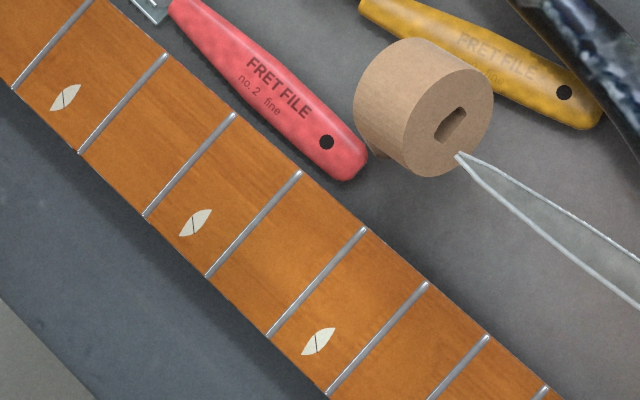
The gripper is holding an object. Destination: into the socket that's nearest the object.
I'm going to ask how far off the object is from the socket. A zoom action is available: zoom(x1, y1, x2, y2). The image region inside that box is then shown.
zoom(350, 50, 540, 240)
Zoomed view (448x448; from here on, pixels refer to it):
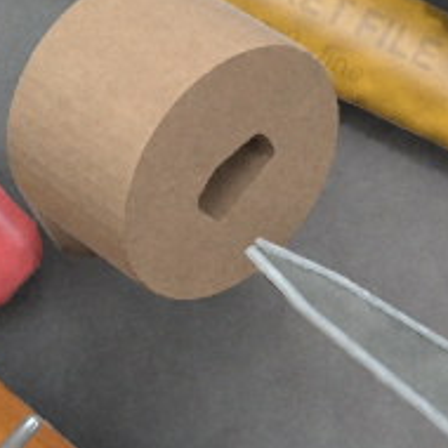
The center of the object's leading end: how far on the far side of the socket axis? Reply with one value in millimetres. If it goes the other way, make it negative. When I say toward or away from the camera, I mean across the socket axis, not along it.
-0.5
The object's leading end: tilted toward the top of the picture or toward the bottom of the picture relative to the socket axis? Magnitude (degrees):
1° up
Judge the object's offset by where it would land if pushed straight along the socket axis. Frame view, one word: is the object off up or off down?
down
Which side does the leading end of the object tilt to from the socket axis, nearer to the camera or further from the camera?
nearer
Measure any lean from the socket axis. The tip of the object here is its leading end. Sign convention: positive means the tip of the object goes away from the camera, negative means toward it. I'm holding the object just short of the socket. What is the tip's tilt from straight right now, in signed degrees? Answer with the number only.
-5
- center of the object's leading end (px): (252, 246)
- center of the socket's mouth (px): (233, 175)
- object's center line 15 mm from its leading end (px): (344, 312)
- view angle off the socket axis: 52°
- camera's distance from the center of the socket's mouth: 28.0 cm
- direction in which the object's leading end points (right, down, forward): [-0.61, -0.52, 0.59]
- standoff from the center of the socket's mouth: 8.7 mm
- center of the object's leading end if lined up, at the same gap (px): (282, 207)
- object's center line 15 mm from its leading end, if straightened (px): (340, 306)
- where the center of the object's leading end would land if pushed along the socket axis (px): (204, 213)
